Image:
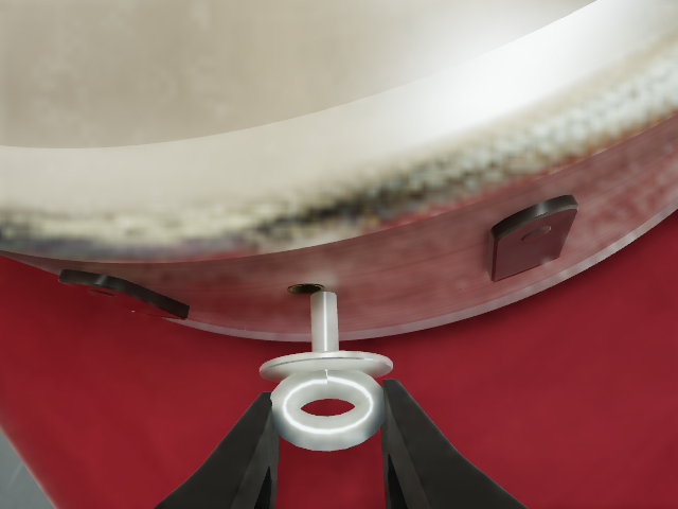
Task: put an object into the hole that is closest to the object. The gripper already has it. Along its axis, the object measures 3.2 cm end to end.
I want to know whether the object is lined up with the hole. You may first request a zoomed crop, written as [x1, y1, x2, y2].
[220, 230, 420, 430]
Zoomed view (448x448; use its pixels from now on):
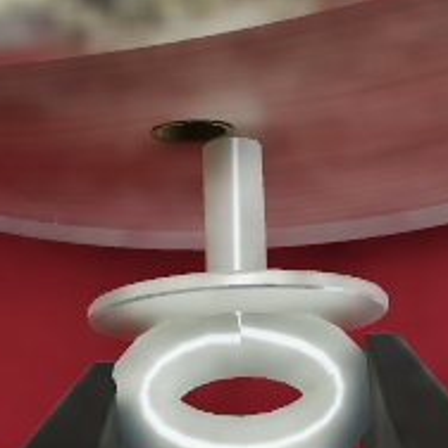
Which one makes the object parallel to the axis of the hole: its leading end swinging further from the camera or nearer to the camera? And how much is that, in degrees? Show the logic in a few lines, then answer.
If it were straight, the object would be seen about 76° from end-on
It's seen about 71° from end-on
Its rear end leans 76 - 71 = 5° nearer to the camera, so its leading end points further from the camera
So: Nearer, 5°
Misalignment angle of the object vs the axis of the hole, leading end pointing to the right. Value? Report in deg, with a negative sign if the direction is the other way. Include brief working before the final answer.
Leading end at [231, 146]
20 mm back along its center line: [240, 357]
If it were straight, that would be at [242, 359]
The difference has a component of 2.4 px to the left
At about 11.08 px/mm, that's 2.4 / 11.08 = 0.2 mm
Its rear end leans asin(0.2 / 20) = 1° that way, so its leading end points to the right
So: 1
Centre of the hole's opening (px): [192, 134]
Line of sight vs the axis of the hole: 76°
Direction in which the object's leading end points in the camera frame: [-0.05, -0.92, 0.40]
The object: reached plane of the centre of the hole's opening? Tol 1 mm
Yes
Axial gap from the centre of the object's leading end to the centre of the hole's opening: 1.0 mm
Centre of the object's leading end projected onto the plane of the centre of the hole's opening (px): [231, 137]
